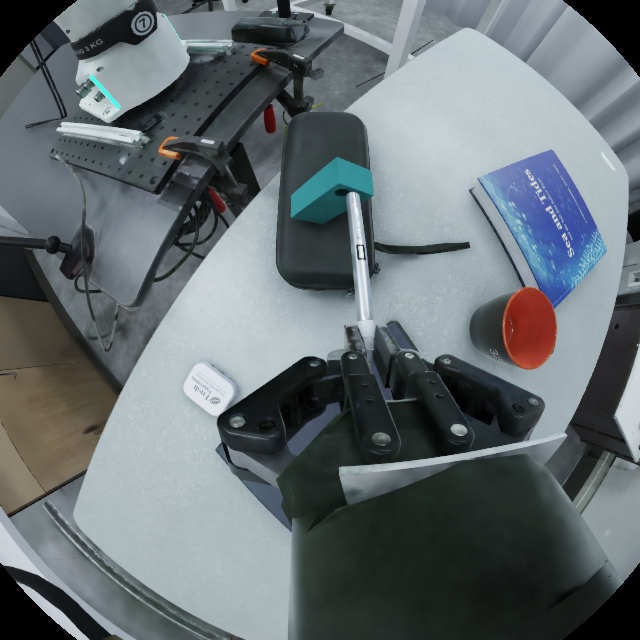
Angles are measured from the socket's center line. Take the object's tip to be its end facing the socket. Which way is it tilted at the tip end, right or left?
left
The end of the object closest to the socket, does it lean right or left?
It leans left.
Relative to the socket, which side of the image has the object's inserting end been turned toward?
Left
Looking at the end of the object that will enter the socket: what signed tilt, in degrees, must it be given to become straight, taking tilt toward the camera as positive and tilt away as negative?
11°
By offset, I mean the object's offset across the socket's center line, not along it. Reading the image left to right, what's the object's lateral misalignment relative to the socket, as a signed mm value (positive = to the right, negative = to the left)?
+7.7 mm
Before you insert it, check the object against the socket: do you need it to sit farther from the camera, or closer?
Farther
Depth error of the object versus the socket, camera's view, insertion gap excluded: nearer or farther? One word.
nearer
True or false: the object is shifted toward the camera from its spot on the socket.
True
